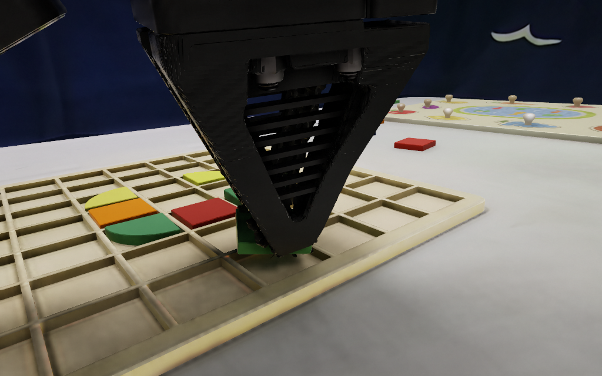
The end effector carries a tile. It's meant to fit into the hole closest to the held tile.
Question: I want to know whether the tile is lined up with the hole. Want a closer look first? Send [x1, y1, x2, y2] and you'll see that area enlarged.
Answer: [200, 156, 420, 376]
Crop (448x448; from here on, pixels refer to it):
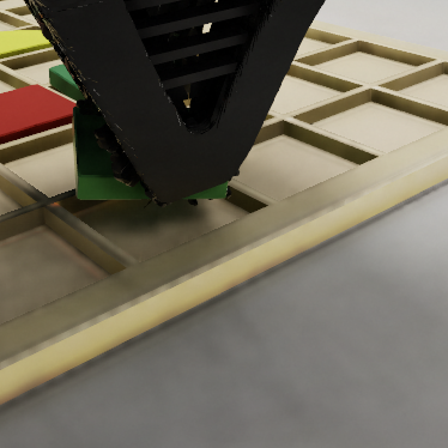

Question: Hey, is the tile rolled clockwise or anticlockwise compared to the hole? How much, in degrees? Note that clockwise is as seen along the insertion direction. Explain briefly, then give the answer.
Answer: Across its bottom, its midline runs from [73, 160] to [212, 161]
Matched to the hole, that would run from [83, 178] to [199, 145]
So it's rolled about 28° clockwise
Answer: 28° clockwise

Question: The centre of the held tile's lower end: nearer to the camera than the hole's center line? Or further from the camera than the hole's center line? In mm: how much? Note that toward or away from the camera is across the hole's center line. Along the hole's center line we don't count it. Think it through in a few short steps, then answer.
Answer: Bottom at [144, 160], hole at [160, 204]
Gap along the axis ≈ 5.6 mm
Pushed straight in, it lands at [146, 188]
Its miss has a component of 17.1 px further from the camera
Scale that way ≈ 2.52 px/mm
Offset = 17.1 / 2.52 = 6.8 mm
Answer: 6.8 mm further

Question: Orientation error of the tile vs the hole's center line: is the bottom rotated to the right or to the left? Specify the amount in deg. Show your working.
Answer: Bottom at [144, 160]
10 mm back along its center line: [149, 113]
If it were straight, that would be at [140, 110]
The difference has a component of 8.1 px to the right
At about 5.54 px/mm, that's 8.1 / 5.54 = 1.5 mm
Its upper end leans asin(1.5 / 10) = 9° that way, so its bottom points to the left
Answer: 9° left

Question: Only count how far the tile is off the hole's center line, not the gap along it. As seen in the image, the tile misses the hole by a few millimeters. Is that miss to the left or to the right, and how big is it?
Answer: To the left, 2.4 mm

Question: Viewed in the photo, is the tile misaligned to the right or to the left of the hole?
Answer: Left

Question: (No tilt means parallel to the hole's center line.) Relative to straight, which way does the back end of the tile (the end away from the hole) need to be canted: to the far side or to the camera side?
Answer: Far side

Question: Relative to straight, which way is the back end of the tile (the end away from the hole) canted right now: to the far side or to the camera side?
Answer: Camera side

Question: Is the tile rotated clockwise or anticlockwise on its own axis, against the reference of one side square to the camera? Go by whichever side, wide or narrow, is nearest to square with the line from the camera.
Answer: Anticlockwise
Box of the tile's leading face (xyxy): [71, 126, 226, 200]
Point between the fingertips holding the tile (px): [164, 155]
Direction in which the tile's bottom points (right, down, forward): [-0.11, 0.91, 0.39]
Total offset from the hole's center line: 7.2 mm
